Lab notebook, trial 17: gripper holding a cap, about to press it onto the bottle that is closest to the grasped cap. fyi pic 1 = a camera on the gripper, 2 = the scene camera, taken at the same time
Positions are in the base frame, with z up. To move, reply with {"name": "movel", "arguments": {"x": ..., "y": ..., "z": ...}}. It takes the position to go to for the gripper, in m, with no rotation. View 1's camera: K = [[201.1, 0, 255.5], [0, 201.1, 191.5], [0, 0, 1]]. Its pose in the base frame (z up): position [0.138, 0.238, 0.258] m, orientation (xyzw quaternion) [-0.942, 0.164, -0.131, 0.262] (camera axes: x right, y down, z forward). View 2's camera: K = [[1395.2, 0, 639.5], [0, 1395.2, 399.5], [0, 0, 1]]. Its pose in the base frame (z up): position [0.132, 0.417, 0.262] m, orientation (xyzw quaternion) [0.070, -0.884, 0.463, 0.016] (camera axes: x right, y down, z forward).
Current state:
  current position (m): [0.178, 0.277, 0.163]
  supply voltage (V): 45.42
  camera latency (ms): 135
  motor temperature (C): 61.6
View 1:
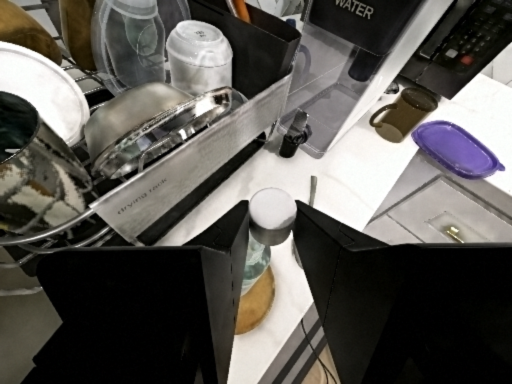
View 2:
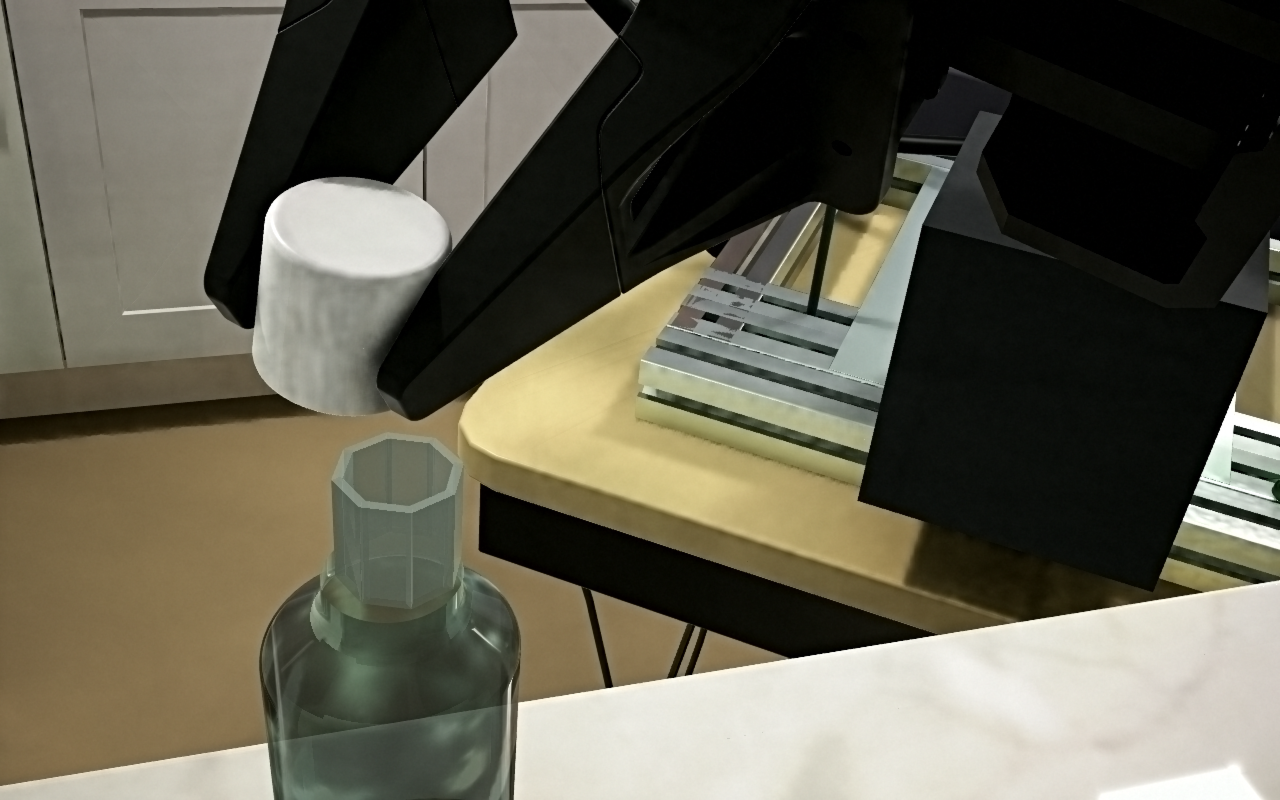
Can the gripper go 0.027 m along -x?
{"name": "movel", "arguments": {"x": 0.151, "y": 0.277, "z": 0.163}}

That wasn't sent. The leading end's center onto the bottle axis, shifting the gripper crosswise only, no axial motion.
{"name": "movel", "arguments": {"x": 0.171, "y": 0.278, "z": 0.163}}
